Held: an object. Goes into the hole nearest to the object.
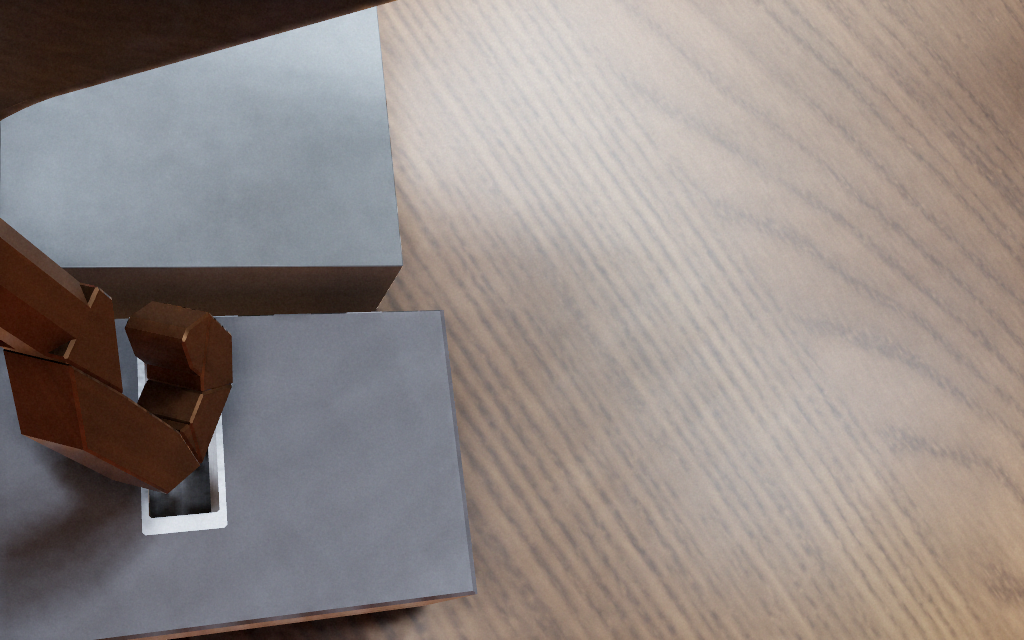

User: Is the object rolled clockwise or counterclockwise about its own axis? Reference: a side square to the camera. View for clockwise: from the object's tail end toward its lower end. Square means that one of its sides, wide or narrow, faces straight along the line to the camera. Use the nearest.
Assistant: counterclockwise
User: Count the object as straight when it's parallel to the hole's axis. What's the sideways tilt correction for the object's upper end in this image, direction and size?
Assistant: Right, 26°
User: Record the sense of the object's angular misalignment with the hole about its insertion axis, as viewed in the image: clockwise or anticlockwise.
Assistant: clockwise
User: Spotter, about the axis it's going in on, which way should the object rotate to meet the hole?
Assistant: Counterclockwise
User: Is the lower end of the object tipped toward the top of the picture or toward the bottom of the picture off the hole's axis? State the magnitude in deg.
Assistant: 4° down
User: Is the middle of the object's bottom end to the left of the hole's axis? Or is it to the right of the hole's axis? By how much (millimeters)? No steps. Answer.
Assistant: 0.9 mm right
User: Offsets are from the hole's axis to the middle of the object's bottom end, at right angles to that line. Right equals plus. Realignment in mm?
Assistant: -0.9 mm
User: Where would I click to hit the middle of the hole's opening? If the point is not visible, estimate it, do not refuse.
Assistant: [181, 434]
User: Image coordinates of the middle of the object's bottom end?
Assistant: [190, 417]
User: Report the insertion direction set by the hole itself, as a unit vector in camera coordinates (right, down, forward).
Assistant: [-0.32, 0.31, 0.90]
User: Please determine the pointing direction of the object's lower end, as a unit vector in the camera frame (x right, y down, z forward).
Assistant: [0.13, 0.39, 0.91]
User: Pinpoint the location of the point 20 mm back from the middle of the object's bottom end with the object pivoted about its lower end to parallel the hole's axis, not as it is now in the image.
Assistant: [195, 377]
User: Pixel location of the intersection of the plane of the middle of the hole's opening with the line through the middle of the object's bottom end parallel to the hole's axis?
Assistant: [188, 434]
